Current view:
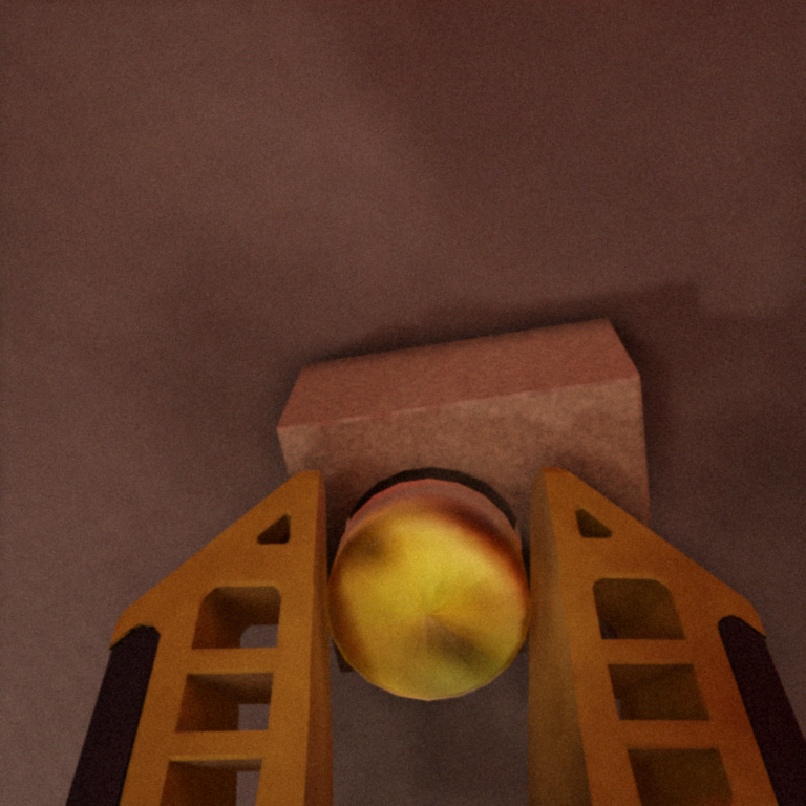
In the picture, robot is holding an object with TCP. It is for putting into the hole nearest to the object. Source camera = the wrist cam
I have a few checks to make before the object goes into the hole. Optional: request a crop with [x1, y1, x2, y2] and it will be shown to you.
[210, 340, 590, 720]
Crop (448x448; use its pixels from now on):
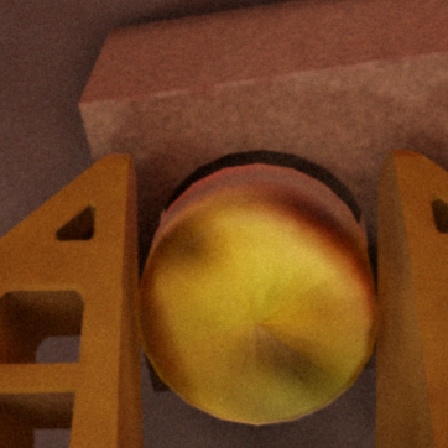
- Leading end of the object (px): [259, 267]
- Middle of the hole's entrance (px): [262, 242]
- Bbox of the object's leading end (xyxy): [152, 164, 367, 364]
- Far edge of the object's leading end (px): [256, 365]
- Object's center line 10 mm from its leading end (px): [257, 299]
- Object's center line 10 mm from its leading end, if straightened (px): [257, 310]
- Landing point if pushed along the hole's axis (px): [260, 227]
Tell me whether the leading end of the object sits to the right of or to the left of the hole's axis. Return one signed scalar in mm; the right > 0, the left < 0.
-0.3
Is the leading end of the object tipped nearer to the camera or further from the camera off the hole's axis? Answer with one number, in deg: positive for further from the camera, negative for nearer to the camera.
10
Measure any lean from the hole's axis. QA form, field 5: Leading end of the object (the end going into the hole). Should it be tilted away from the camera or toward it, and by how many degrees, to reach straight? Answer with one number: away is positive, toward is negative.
-10°
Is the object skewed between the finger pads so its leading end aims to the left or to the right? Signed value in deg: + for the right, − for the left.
4
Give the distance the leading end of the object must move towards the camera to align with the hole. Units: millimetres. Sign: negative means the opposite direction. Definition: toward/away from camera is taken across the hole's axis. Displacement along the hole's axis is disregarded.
-2.7
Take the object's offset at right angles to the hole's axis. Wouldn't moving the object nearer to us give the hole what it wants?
No
